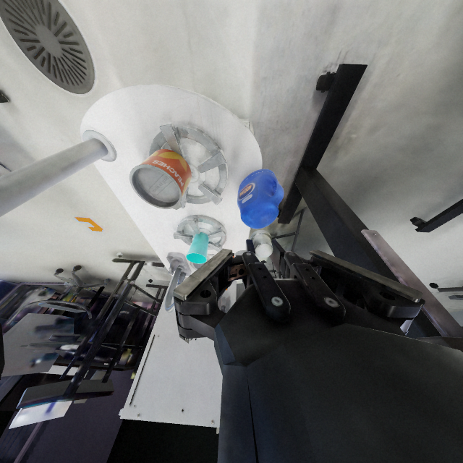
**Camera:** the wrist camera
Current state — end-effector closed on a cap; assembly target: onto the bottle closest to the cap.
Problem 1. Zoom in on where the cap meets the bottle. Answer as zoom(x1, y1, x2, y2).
zoom(220, 190, 320, 290)
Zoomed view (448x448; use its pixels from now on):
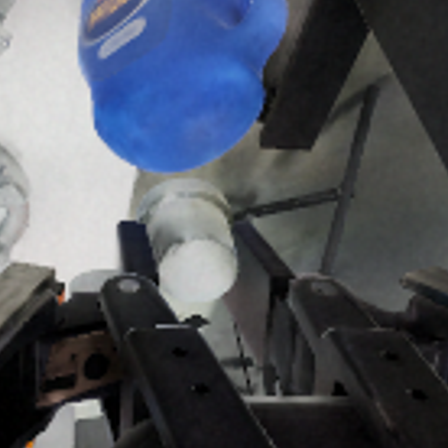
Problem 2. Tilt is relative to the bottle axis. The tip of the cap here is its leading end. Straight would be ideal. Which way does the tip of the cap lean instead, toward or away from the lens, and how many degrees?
Away from the lens, 20°
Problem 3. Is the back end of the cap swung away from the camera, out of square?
No
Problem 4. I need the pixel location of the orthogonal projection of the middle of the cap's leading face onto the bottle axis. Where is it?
x=195, y=216
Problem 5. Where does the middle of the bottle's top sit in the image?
x=187, y=150
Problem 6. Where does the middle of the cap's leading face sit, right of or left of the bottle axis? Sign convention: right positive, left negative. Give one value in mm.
-4
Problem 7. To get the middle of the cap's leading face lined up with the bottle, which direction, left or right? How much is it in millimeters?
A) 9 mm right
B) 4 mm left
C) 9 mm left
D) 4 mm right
D
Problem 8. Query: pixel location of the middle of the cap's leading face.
x=181, y=218
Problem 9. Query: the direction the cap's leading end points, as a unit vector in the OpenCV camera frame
[0.03, -0.46, 0.89]
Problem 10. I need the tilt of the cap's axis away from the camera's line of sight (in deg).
32 degrees
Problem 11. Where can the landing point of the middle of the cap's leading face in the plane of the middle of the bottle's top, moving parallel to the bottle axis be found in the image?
x=174, y=152
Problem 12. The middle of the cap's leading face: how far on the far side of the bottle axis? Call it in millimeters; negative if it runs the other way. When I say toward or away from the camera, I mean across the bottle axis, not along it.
0
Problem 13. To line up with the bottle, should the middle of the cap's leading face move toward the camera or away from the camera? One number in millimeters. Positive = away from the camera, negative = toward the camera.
0
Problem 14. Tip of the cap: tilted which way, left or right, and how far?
6° to the left
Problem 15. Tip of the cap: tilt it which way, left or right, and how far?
6° to the right
